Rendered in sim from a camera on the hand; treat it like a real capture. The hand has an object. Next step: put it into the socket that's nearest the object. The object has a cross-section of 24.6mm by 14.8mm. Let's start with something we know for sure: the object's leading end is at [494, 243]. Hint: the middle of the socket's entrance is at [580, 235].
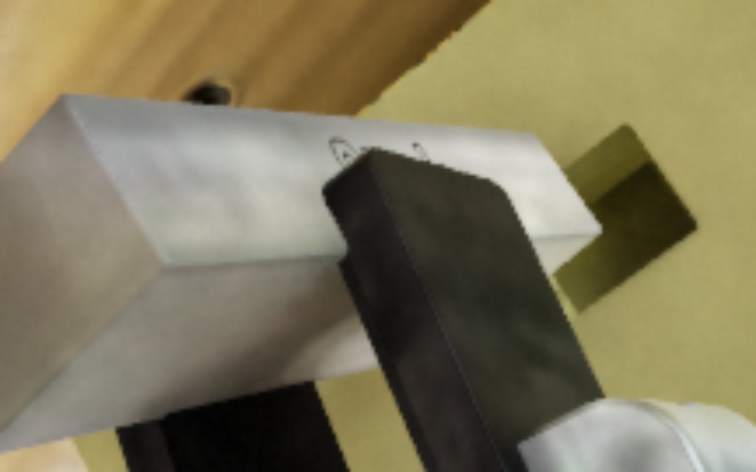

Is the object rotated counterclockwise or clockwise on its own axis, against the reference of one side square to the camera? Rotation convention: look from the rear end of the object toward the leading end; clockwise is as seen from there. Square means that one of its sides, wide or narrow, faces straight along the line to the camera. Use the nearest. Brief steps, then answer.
Across its leading end, its midline runs from [461, 194] to [528, 293]
Square to the camera, that would run from [489, 182] to [499, 305]
So it's rolled about 32° counterclockwise
Answer: counterclockwise
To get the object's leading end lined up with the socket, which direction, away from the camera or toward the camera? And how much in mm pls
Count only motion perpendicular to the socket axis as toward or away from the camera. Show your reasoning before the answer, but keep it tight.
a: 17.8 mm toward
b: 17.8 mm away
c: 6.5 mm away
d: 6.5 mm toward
Leading end at [494, 243], socket at [580, 235]
Gap along the axis ≈ 12.2 mm
Pushed straight in, it lands at [531, 246]
Its miss has a component of 47.7 px away from the camera
Scale that way ≈ 7.36 px/mm
Offset = 47.7 / 7.36 = 6.5 mm
Answer: d
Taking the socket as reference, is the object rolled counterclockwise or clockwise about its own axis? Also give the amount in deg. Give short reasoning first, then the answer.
Across its leading end, its midline runs from [461, 194] to [528, 293]
Matched to the socket, that would run from [462, 193] to [527, 294]
So it's rolled about 1° counterclockwise
Answer: counterclockwise, 1°
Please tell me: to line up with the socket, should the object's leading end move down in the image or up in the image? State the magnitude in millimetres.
up, 2.0 mm
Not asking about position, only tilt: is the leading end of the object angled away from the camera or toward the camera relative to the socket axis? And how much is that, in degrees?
toward, 4°
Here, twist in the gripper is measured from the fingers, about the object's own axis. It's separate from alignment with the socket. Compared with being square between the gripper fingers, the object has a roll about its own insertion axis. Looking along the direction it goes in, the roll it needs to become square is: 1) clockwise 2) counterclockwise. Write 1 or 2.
1
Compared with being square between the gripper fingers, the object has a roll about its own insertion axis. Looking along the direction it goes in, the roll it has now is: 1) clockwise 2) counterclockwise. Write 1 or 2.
2
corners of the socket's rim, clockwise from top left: [469, 242], [627, 120], [700, 227], [535, 345]
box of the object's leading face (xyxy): [392, 130, 605, 351]
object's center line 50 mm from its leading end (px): [235, 265]
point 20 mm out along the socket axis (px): [522, 229]
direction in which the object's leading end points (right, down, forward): [0.45, -0.09, 0.89]
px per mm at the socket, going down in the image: 7.9
